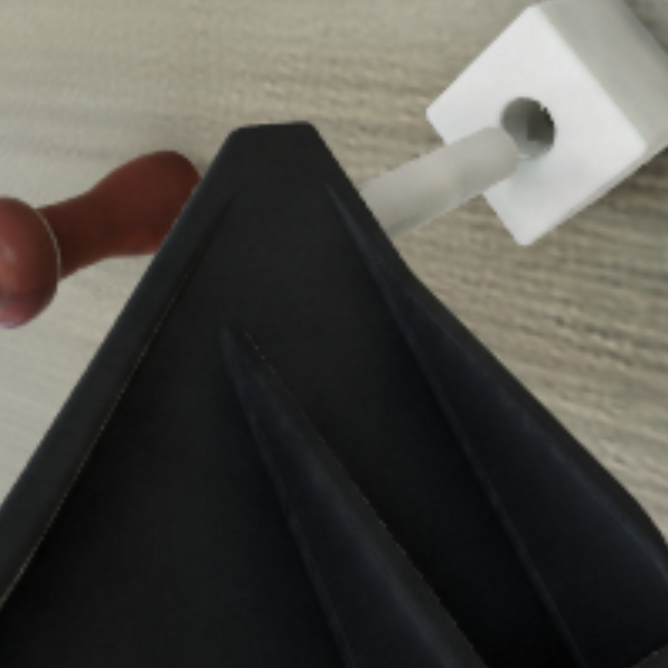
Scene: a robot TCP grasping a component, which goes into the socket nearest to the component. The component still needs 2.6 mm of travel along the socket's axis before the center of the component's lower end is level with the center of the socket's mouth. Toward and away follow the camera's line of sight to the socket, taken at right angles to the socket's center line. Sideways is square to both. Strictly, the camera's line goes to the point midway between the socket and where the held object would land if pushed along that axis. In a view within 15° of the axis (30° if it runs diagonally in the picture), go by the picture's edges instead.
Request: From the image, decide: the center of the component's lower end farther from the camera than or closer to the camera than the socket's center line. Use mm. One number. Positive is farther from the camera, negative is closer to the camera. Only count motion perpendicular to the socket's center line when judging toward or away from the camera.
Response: +5.0

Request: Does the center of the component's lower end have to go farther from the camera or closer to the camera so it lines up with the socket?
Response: closer

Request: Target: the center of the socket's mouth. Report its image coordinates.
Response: (525, 129)

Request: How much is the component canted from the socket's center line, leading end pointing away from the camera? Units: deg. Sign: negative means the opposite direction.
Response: -5.9

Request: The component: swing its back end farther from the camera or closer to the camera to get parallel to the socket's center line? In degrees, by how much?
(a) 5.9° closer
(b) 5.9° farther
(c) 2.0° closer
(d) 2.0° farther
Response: a

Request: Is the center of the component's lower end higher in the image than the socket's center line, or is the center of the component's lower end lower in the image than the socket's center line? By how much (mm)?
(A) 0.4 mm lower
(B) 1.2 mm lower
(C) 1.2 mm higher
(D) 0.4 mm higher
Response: B

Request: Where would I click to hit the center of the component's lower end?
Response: (497, 152)

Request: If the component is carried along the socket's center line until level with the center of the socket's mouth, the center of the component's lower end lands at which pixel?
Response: (506, 147)

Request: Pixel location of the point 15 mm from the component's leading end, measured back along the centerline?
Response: (438, 182)

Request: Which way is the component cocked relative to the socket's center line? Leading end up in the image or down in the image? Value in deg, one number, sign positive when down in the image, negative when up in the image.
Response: -0.4

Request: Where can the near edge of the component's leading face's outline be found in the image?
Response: (516, 142)
